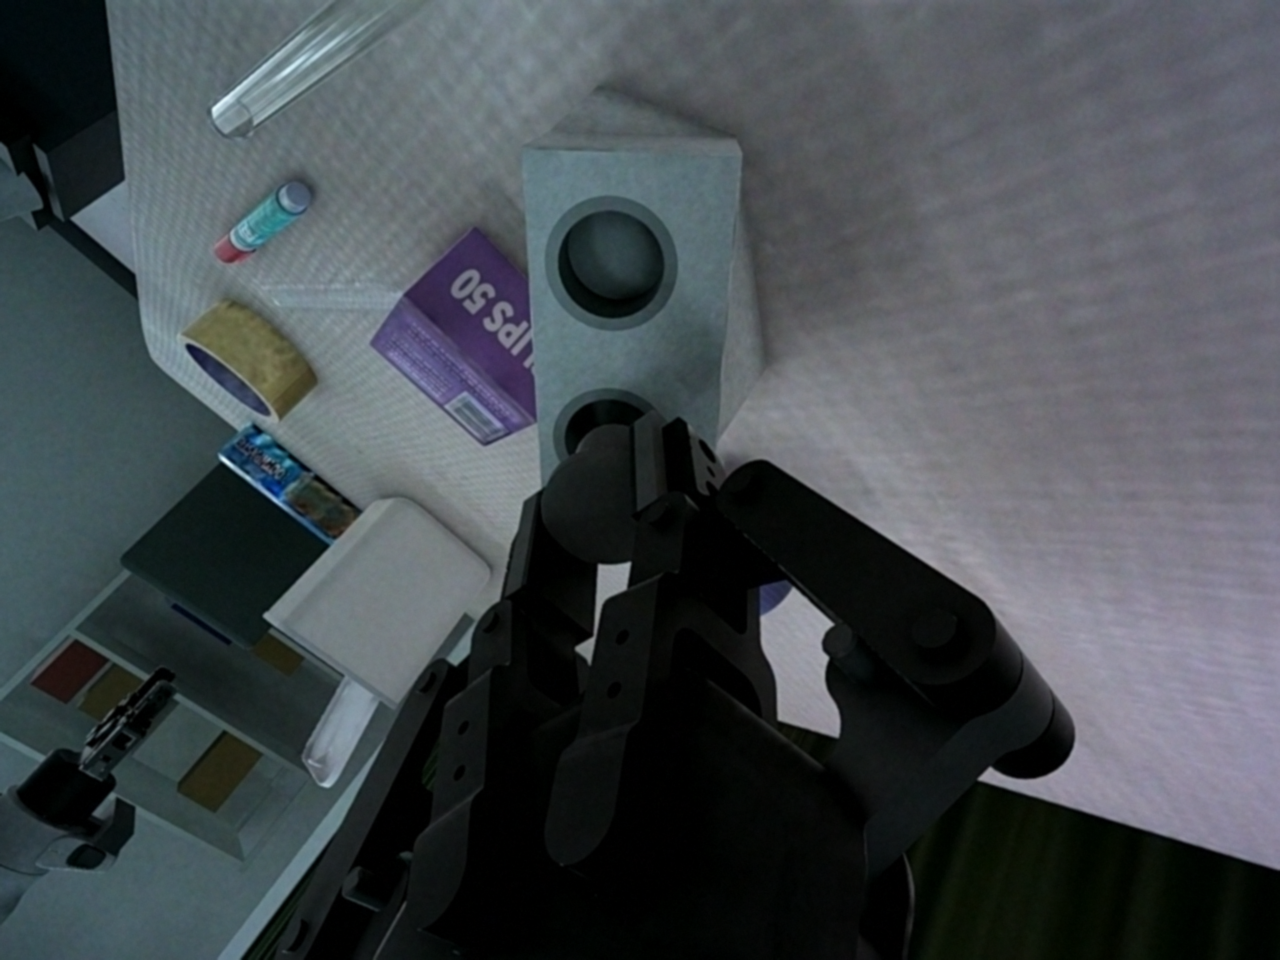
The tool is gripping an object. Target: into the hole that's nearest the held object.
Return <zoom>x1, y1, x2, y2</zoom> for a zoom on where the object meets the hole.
<zoom>510, 340, 730, 560</zoom>
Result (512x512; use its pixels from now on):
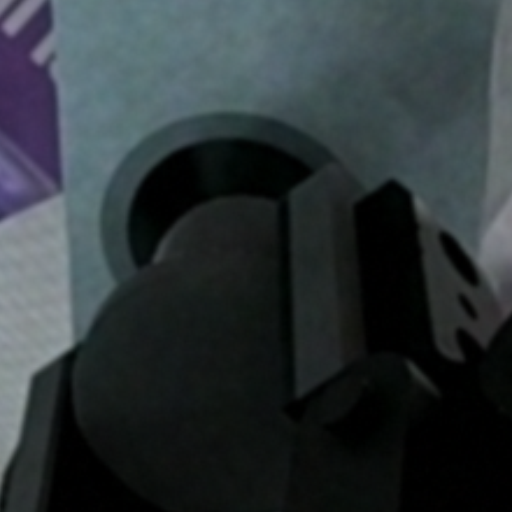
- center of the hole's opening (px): x=234, y=237
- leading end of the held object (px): x=247, y=275
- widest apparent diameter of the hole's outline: 218 px
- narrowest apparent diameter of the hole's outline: 190 px
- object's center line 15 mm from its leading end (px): x=233, y=342
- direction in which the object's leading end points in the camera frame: [0.07, -0.51, 0.86]
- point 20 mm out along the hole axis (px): x=215, y=323
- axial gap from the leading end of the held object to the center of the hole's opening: 8.1 mm
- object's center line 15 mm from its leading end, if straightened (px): x=234, y=343
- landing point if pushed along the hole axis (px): x=254, y=241
